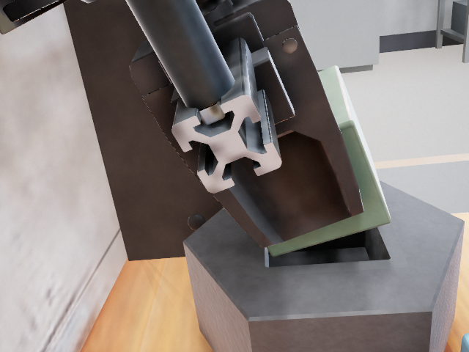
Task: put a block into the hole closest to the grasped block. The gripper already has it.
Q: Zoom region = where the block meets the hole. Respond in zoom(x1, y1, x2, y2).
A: zoom(219, 70, 469, 320)
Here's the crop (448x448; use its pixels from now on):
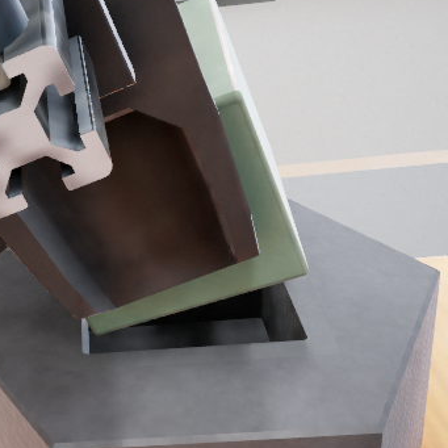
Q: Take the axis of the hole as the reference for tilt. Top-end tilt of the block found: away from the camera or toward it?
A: The top end is tilted 11° toward the camera.
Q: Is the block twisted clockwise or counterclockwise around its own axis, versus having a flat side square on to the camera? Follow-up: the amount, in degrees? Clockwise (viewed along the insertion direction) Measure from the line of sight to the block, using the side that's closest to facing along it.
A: 11° clockwise
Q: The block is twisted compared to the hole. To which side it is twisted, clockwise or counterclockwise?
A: Clockwise
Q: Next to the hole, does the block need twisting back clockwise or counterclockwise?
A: counterclockwise
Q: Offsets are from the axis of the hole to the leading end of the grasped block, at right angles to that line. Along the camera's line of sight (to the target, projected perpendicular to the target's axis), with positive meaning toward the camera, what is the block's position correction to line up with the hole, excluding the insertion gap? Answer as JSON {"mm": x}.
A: {"mm": -2.0}
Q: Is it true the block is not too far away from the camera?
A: Yes
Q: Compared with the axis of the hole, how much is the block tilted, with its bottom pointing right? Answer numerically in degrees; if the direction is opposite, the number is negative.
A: 18
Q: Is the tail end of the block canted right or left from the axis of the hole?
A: Left
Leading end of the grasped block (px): [189, 239]
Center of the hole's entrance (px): [180, 287]
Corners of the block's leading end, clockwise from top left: [95, 210], [271, 150], [311, 277], [95, 339]
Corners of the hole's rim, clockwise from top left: [80, 245], [261, 231], [308, 339], [82, 354]
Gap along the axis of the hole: 9.3 mm
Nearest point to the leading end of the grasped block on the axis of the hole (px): [178, 232]
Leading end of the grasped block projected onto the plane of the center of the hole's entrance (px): [191, 294]
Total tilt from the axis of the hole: 21°
